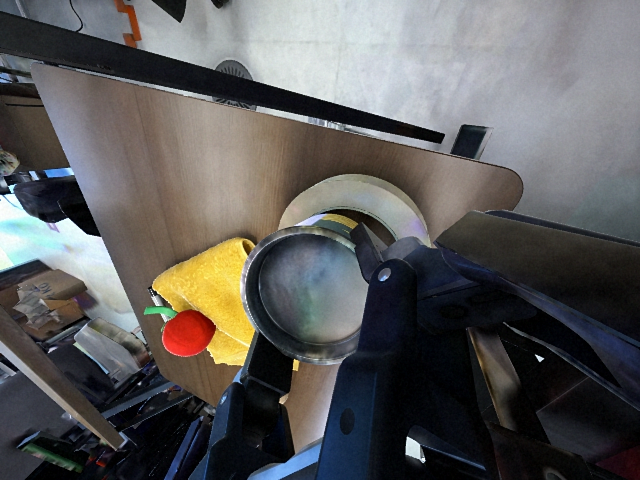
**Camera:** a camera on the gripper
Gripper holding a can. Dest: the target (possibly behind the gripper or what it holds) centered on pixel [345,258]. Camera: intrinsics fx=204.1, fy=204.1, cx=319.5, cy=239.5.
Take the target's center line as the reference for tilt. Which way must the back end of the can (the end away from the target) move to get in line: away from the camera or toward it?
Away from the camera
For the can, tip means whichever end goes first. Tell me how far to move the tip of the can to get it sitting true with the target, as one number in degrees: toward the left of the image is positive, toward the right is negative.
-2°
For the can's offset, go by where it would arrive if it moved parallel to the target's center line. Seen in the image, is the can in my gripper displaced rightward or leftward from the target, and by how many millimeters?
Leftward, 9.9 mm
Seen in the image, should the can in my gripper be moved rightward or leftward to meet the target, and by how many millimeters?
Rightward, 9.9 mm
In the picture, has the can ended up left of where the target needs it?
Yes
